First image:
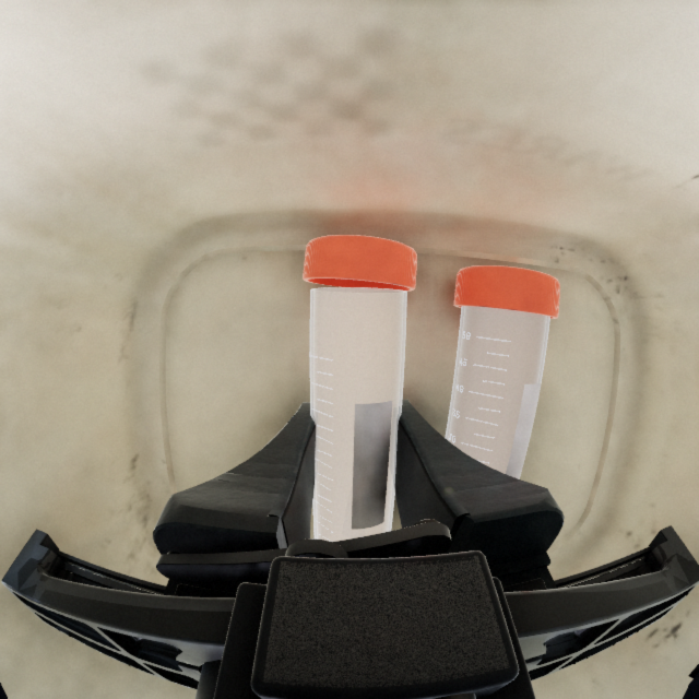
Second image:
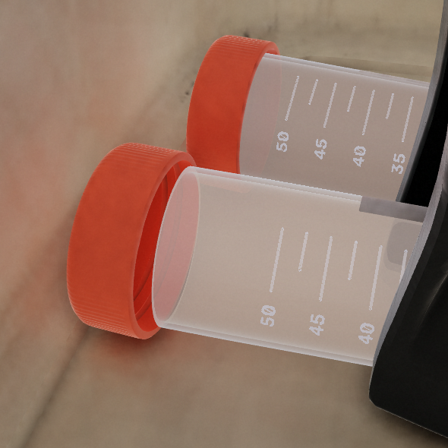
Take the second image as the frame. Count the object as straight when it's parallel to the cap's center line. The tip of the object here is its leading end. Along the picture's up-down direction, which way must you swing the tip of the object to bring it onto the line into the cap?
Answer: Upward
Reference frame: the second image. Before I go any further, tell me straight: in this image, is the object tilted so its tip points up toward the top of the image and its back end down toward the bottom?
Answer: No
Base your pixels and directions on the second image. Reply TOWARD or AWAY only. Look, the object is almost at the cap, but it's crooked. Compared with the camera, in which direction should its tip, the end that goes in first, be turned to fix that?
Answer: AWAY
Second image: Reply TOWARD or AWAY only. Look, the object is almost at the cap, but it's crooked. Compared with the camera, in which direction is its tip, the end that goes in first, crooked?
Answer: TOWARD
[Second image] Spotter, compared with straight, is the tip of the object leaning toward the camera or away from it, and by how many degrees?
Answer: Toward the camera, 3°
